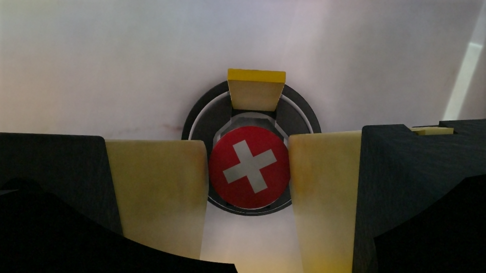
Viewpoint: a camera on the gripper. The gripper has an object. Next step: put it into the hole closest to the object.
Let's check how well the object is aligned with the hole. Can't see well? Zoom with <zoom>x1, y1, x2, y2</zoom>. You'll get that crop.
<zoom>130, 70, 320, 260</zoom>
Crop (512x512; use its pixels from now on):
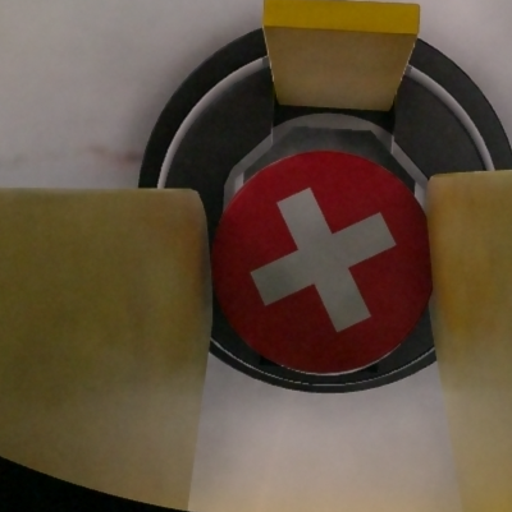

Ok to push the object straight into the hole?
Not yet. Tilt the object's rear end 20 degrees toward the bottom of the picture, pivoting on its leading end. Then slide it straight in.
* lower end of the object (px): (325, 269)
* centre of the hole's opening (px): (326, 239)
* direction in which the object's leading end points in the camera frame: [0.05, 0.22, 0.97]

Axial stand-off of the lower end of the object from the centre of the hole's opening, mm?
Can't tell exactly from nearly end-on: probably 12 to 25 mm. A side view would settle it.
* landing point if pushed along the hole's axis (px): (326, 238)
